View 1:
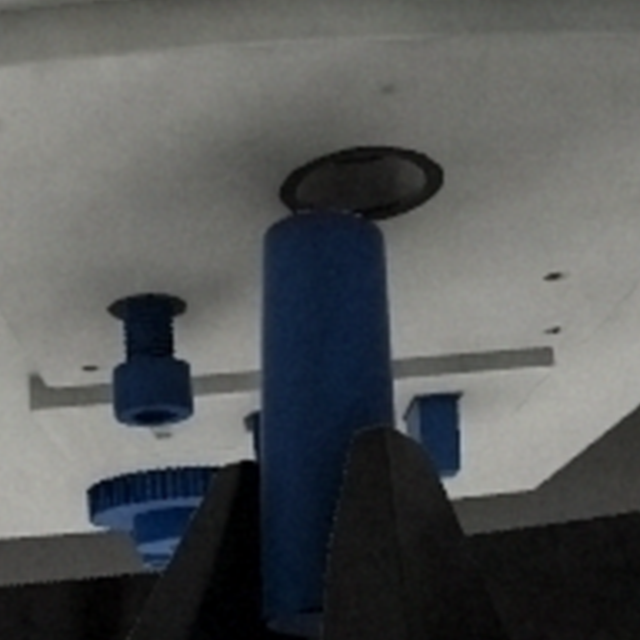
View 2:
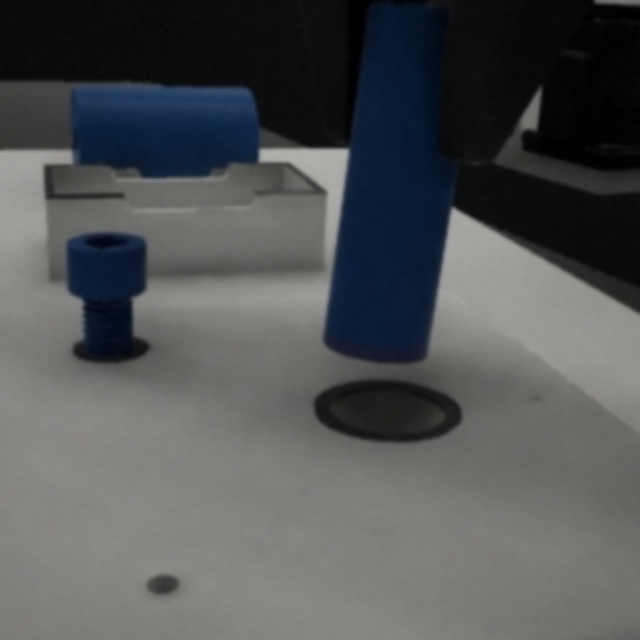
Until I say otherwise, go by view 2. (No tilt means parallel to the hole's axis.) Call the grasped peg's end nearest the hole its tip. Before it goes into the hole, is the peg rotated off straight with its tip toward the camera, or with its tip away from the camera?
It's rotated with its tip toward the camera.
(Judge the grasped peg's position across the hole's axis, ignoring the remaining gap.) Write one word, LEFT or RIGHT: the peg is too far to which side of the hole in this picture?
LEFT
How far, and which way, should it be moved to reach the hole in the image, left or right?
3 mm right
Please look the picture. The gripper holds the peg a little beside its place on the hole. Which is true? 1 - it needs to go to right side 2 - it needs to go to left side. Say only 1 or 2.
1
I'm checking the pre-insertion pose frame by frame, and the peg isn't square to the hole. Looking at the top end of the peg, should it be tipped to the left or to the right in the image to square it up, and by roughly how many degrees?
To the left, about 4.6°
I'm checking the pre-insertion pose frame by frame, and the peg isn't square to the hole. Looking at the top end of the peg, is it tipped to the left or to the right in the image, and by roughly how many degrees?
To the right, about 4.6°
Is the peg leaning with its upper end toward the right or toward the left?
Its upper end is leaning toward the right.
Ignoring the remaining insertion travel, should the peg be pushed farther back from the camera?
No.
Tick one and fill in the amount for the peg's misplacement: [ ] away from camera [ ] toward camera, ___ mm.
Away from camera, 5 mm
